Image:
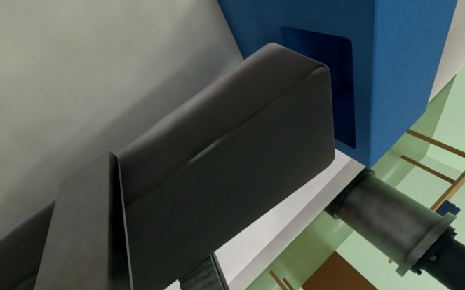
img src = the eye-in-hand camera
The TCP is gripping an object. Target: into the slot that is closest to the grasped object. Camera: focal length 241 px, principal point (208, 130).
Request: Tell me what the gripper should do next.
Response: Swing the object's back end 8° down in the image, pivoting on its leading end. Then slide it straight in.
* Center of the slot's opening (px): (321, 93)
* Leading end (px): (310, 105)
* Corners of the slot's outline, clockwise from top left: (277, 23), (351, 38), (356, 150), (305, 122)
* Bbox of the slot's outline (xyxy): [277, 23, 356, 150]
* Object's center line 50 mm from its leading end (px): (231, 162)
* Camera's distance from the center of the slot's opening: 13.9 cm
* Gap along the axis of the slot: 0.0085 m
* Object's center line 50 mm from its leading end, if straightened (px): (240, 173)
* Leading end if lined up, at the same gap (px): (309, 105)
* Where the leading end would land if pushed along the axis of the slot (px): (321, 94)
